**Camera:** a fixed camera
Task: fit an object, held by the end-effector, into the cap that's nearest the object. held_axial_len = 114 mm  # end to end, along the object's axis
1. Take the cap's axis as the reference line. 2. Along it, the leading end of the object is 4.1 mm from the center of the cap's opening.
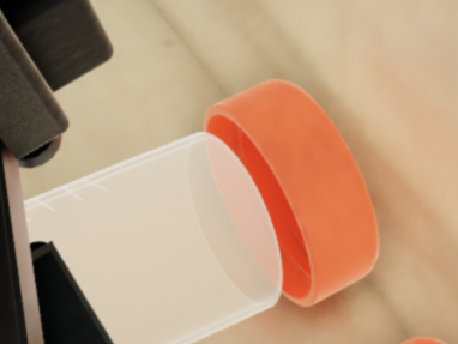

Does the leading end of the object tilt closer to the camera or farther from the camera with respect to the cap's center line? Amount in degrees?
7° farther

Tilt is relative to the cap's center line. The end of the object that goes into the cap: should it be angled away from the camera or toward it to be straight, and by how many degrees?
Toward the camera, 7°

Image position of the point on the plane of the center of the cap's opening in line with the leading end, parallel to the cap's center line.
(253, 209)

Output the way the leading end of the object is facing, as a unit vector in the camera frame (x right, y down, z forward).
[0.86, -0.35, 0.37]

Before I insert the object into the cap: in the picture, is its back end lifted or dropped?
Lifted

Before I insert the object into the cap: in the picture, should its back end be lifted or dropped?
Dropped

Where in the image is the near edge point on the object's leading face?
(265, 204)

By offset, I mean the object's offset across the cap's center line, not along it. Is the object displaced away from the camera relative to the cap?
Yes

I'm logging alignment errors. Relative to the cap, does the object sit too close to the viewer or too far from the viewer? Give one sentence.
It sits too far from the viewer.

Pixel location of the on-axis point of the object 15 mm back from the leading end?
(147, 256)

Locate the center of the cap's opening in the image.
(257, 207)

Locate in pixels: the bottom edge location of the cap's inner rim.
(303, 299)

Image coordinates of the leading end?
(231, 220)

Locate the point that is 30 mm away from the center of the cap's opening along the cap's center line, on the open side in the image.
(86, 292)

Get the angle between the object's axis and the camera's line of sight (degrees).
68
